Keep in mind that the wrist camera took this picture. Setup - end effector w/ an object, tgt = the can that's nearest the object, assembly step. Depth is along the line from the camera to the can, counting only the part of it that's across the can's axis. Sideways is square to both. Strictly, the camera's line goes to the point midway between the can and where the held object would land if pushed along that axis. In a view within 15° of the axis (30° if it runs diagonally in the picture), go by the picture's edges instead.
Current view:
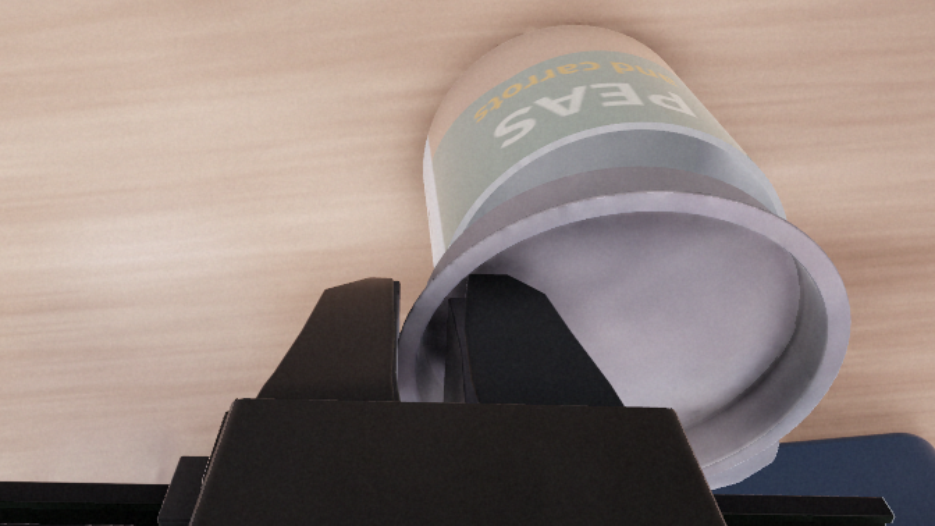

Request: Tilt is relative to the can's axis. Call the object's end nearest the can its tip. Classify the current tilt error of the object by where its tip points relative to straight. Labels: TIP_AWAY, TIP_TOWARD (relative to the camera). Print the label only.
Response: TIP_TOWARD

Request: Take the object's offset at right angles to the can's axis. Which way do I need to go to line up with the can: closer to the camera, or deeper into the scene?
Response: Deeper into the scene.

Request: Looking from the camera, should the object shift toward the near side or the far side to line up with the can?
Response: Far side
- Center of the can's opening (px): (613, 292)
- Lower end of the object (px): (606, 325)
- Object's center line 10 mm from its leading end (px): (615, 372)
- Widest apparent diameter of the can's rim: 349 px
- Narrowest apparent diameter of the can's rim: 277 px
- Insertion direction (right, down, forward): [-0.07, -0.60, 0.80]
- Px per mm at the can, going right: 5.7
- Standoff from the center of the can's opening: 18 mm
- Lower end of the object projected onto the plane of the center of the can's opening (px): (583, 268)
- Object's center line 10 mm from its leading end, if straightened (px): (621, 364)
